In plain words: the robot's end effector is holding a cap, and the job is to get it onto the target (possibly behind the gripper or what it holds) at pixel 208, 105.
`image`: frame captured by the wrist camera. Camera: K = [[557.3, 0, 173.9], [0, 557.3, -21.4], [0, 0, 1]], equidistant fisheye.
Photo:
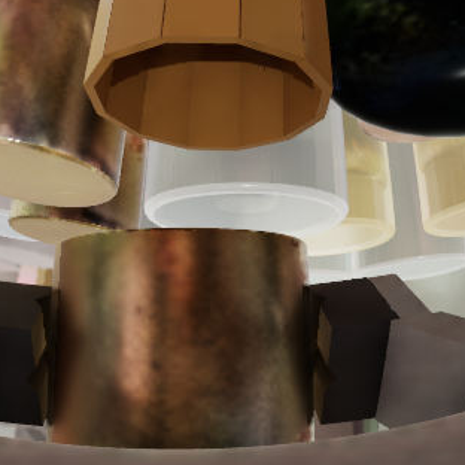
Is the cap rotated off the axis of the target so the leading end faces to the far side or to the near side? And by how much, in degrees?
1 degree to the near side
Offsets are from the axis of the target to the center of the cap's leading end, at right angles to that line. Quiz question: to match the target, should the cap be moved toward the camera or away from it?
Toward it
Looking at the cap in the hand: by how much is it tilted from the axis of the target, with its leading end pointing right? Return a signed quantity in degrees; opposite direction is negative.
-4
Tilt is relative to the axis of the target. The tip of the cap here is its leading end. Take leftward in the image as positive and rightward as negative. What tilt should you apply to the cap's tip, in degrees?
-4°
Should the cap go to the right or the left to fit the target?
It should go to the right.
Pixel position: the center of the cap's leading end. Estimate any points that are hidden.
(181, 254)
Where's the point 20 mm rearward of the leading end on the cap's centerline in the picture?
(181, 375)
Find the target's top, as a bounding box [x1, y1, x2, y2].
[84, 36, 330, 151]
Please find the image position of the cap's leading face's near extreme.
(181, 226)
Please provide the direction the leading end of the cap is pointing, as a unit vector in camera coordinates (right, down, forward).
[0.00, -0.78, 0.62]
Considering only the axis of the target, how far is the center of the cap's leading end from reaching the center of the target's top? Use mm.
16.5 mm
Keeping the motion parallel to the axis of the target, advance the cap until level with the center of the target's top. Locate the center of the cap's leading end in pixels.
(187, 160)
